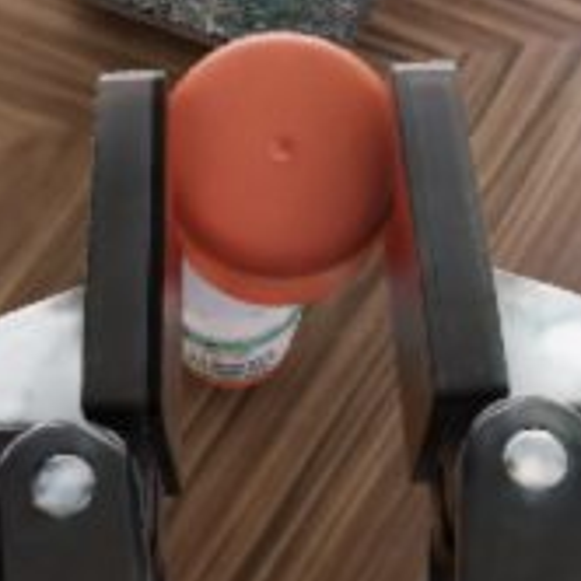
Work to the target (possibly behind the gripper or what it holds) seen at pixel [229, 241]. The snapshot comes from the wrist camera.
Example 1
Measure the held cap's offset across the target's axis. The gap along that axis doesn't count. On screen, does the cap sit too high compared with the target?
No
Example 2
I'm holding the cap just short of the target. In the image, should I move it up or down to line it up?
up
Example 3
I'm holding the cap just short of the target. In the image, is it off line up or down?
down
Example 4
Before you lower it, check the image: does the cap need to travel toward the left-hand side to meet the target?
Yes
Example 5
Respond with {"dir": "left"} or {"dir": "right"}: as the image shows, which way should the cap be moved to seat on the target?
{"dir": "left"}
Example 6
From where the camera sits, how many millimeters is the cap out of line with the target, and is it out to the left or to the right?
5.8 mm, to the right
